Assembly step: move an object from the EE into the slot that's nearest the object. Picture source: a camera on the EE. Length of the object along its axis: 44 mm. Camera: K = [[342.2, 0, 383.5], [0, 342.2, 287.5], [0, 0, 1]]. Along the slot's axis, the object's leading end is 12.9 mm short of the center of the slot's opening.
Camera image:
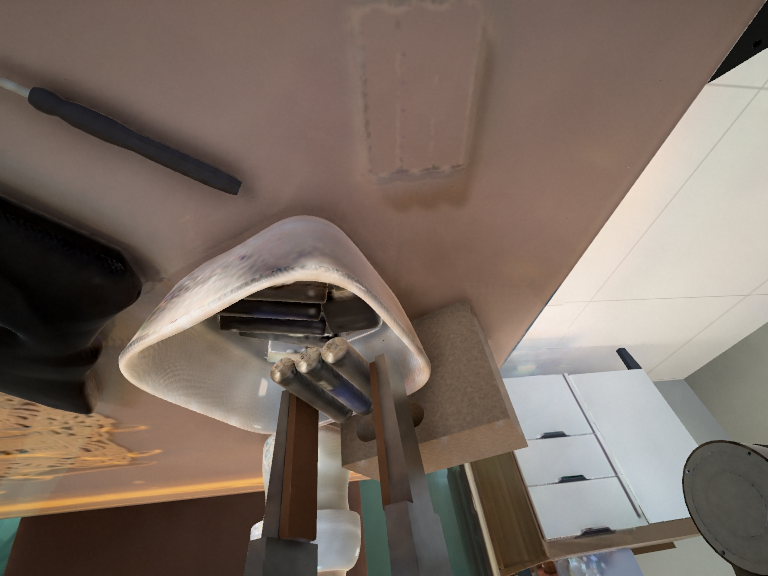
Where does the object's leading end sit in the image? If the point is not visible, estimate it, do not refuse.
(365, 405)
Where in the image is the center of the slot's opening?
(389, 422)
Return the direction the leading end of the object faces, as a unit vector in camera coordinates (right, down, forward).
[0.43, 0.60, 0.68]
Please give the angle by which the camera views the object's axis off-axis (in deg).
36°
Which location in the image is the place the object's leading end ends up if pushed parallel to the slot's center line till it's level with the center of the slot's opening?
(379, 415)
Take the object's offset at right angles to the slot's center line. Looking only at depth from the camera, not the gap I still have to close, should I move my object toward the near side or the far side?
Toward the near side.
